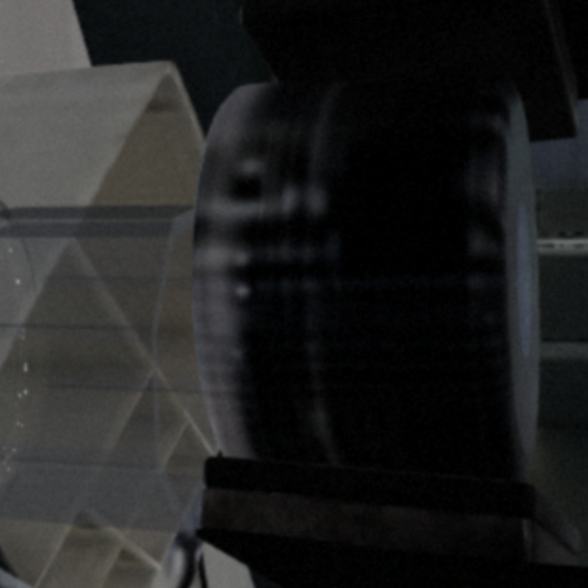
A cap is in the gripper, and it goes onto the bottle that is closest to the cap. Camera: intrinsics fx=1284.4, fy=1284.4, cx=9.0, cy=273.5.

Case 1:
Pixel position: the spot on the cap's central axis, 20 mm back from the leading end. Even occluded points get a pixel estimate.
[521, 280]

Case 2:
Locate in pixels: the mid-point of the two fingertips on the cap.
[275, 284]

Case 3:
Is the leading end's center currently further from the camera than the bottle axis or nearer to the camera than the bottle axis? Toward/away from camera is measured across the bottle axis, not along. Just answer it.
further

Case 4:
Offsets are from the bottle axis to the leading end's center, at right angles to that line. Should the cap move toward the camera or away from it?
toward

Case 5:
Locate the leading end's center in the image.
[253, 285]

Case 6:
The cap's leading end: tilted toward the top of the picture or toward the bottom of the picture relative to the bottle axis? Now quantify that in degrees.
down, 1.4°

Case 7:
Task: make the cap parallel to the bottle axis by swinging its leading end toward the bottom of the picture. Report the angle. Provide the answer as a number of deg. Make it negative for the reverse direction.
-1.4

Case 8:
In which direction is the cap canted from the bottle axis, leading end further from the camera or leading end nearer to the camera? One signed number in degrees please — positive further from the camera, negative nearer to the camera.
5.7

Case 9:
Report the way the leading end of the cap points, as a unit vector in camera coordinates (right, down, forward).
[-0.90, 0.02, 0.45]

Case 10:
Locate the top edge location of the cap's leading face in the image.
[251, 88]

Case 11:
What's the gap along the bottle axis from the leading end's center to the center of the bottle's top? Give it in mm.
4 mm

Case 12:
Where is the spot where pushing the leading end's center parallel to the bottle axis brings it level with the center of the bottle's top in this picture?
[198, 285]

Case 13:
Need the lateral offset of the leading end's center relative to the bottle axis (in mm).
7 mm
